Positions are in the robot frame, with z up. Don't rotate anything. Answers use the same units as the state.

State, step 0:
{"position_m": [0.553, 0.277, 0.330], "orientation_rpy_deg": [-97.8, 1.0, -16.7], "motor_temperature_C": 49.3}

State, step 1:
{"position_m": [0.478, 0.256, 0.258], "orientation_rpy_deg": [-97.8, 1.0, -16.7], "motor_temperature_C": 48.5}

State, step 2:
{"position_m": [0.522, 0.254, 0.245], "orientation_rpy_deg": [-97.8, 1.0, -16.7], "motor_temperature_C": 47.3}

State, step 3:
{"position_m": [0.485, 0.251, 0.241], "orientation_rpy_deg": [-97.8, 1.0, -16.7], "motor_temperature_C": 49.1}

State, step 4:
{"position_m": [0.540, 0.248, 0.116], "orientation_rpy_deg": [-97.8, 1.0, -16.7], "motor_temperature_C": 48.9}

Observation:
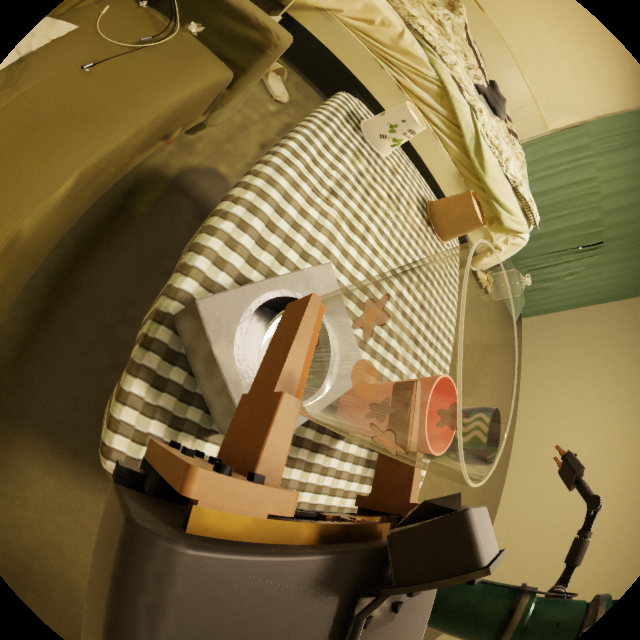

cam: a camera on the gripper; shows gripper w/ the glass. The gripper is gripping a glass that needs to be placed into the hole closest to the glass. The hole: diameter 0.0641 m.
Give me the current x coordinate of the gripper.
0.540 m
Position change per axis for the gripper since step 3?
[0.055, -0.003, -0.125]
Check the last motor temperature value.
48.9 C
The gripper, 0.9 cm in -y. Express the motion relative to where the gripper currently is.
[0.000, -0.009, 0.000]
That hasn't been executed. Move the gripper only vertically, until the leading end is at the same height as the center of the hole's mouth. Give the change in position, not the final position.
[0.000, 0.000, -0.017]
